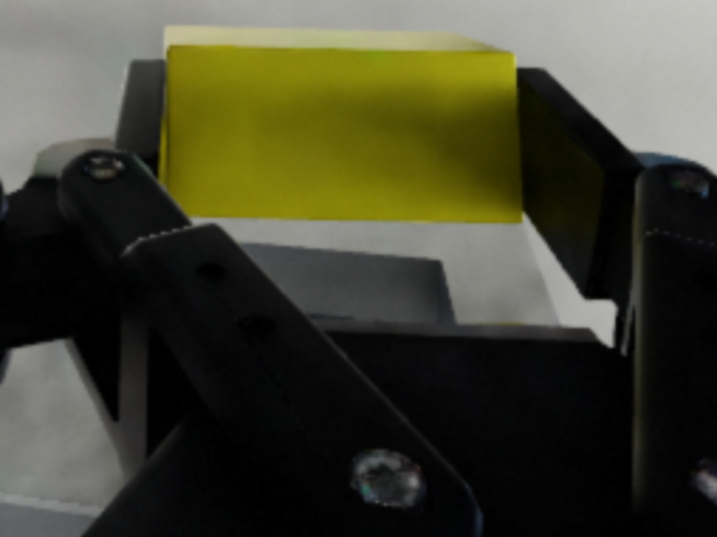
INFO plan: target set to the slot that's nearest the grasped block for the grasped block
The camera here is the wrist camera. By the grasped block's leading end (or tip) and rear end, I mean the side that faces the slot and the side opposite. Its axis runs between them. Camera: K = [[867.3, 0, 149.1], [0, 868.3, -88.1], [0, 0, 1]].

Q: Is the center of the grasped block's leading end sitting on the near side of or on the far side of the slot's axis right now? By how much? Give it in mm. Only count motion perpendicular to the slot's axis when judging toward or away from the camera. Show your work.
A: Leading end at (327, 196), slot at (298, 293)
Gap along the axis ≈ 31.6 mm
Pushed straight in, it lands at (323, 336)
Its miss has a component of 40.3 px to the near side
Scale that way ≈ 3.53 px/mm
Offset = 40.3 / 3.53 = 11.4 mm
=> Near side, 11.4 mm
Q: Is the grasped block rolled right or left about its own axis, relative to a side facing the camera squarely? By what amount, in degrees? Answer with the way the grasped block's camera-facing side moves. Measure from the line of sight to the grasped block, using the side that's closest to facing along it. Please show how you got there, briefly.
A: Across its leading end, its midline runs from (163, 191) to (493, 201)
Square to the camera, that would run from (166, 182) to (502, 211)
So it's rolled about 11° right
=> Right, 11°
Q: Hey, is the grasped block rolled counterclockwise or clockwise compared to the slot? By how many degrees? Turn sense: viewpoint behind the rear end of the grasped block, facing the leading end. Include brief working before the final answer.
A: Across its leading end, its midline runs from (163, 191) to (493, 201)
Matched to the slot, that would run from (165, 184) to (501, 209)
So it's rolled about 9° counterclockwise
=> Counterclockwise, 9°
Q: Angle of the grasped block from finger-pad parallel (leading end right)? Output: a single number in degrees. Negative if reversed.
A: 0
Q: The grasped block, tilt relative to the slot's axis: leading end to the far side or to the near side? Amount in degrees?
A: Near side, 17°
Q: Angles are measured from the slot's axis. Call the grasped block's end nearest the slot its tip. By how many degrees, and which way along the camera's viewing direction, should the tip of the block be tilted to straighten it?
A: 17° away from the camera
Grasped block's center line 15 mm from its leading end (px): (328, 115)
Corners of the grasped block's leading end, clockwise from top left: (163, 170), (466, 178), (525, 228), (162, 217)
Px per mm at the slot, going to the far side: 3.3
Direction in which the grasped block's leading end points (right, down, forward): [-0.02, 1.00, -0.02]
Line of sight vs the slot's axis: 50°
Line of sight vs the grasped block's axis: 73°
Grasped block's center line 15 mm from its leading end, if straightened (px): (329, 124)
